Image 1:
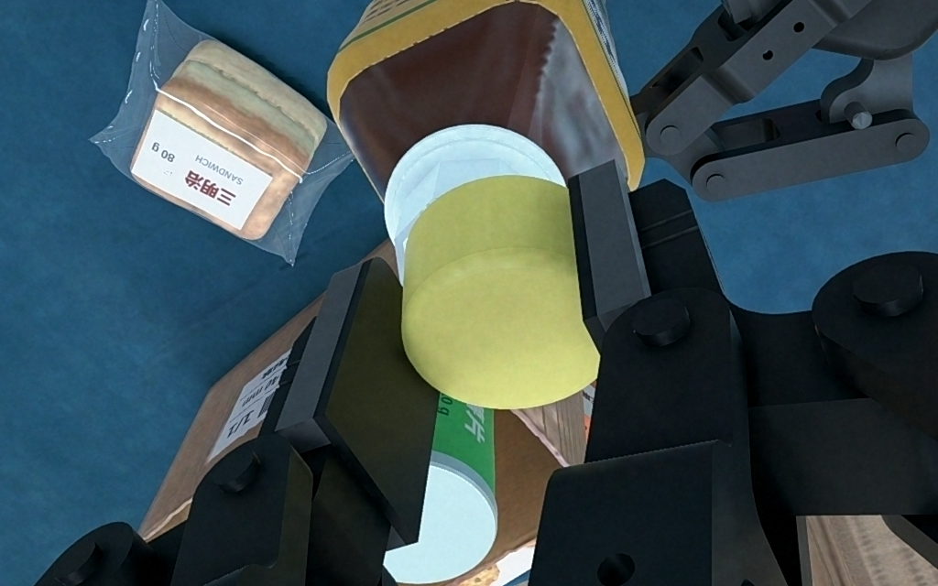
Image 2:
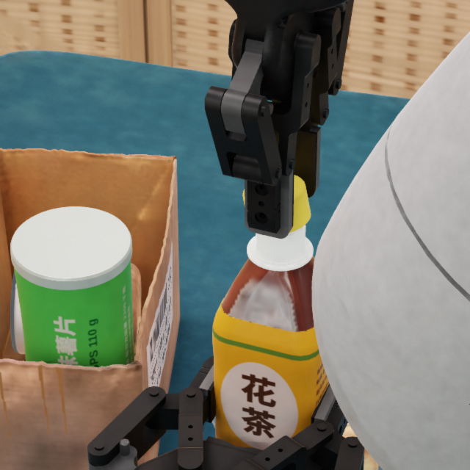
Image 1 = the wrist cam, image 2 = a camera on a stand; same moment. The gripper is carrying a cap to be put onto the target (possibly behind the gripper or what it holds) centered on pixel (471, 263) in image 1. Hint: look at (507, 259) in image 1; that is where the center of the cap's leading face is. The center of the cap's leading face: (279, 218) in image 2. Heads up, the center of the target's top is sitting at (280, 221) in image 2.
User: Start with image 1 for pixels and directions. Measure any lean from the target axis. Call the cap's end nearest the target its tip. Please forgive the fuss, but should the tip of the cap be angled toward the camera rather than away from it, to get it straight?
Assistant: No
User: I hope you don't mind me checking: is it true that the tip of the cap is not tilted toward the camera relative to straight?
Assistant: No
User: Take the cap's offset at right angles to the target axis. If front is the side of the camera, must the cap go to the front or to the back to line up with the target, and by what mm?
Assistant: To the back, 5.5 mm.
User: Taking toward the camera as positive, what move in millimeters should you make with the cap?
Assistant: -5.5 mm
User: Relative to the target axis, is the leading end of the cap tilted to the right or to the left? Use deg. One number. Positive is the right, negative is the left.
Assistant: -4
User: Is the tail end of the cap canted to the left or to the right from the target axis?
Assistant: Right
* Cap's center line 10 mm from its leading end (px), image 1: (510, 304)
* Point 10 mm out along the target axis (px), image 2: (280, 204)
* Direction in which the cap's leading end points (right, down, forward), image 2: [0.16, 0.84, 0.51]
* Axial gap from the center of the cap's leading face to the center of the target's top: 7.0 mm
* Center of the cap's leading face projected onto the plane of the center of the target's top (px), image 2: (279, 230)
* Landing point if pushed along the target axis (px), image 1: (508, 236)
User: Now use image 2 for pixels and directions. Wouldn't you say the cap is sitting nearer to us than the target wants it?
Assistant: Yes
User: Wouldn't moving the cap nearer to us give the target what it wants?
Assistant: No
